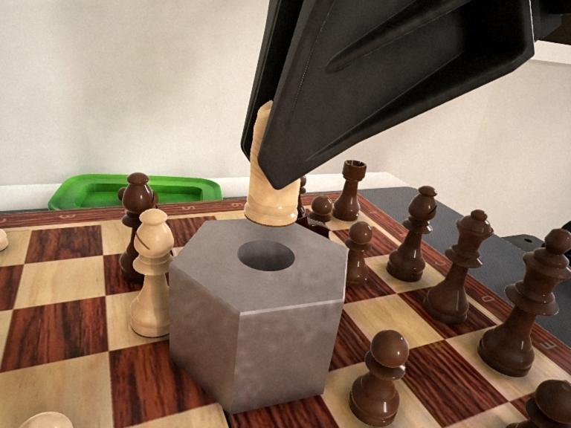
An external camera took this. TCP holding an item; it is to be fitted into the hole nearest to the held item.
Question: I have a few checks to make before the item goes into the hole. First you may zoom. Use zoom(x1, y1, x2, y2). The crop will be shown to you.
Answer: zoom(210, 150, 340, 280)
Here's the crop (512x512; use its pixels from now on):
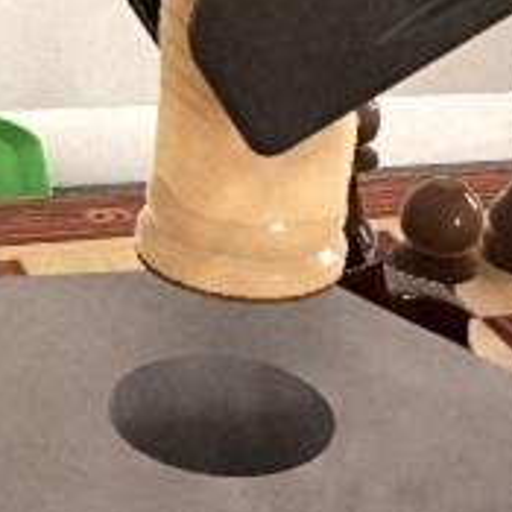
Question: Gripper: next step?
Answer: Move the item 11 mm toward the viewer. Then push it straight in.
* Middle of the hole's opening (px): (222, 412)
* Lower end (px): (239, 256)
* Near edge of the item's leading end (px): (234, 301)
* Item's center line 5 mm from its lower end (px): (246, 202)
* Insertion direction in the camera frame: [-0.12, 0.89, 0.43]
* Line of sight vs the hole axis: 58°
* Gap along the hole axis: 9 mm
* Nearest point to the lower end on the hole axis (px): (233, 318)
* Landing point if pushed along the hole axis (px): (229, 344)
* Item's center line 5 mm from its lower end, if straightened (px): (245, 203)
